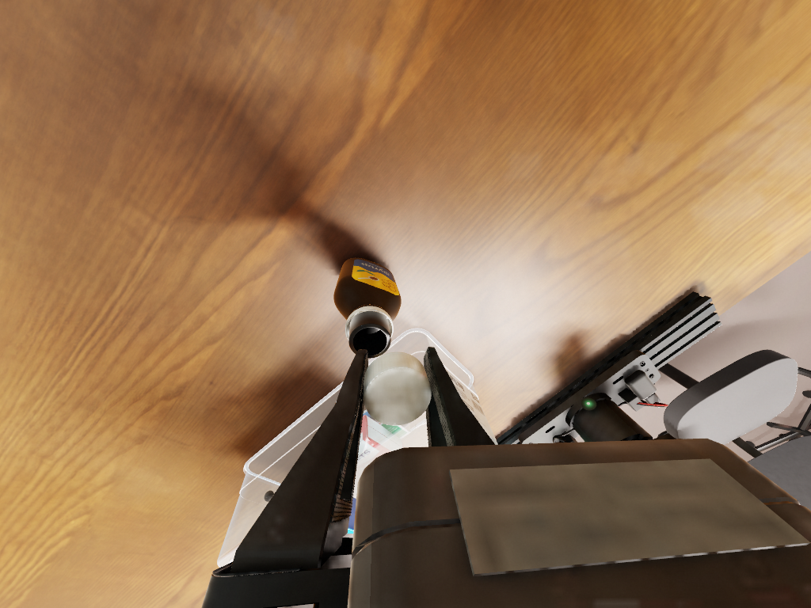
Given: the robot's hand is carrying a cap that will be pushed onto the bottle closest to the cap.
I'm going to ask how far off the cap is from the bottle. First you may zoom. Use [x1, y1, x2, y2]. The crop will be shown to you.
[340, 290, 490, 440]
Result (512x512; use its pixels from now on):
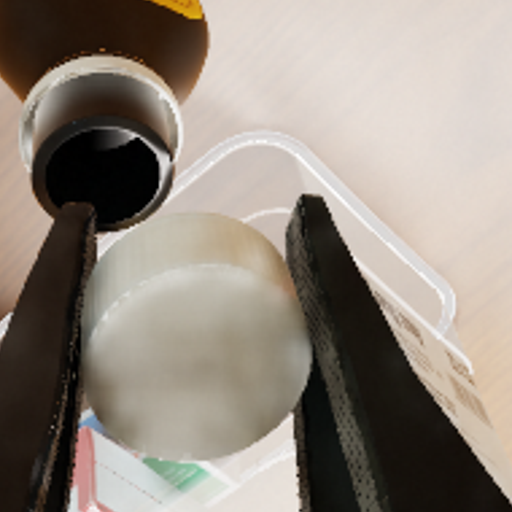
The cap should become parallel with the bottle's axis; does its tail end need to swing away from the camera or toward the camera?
away
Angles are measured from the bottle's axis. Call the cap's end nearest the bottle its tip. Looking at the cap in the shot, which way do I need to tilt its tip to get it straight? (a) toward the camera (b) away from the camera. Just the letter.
a
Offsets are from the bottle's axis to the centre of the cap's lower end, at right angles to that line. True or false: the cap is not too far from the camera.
False
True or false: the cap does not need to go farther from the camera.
True
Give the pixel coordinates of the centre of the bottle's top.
(103, 177)
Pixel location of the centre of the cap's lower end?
(189, 308)
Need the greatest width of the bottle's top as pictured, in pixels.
145 px
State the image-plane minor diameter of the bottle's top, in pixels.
119 px
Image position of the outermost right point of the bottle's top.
(176, 169)
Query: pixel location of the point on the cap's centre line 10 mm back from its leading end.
(196, 350)
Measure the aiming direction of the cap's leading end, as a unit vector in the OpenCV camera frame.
[-0.13, -0.26, 0.96]
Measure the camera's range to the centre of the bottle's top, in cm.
15.1 cm
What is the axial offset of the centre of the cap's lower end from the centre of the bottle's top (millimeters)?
30.8 mm
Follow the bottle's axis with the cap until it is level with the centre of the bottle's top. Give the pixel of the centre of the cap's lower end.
(169, 184)
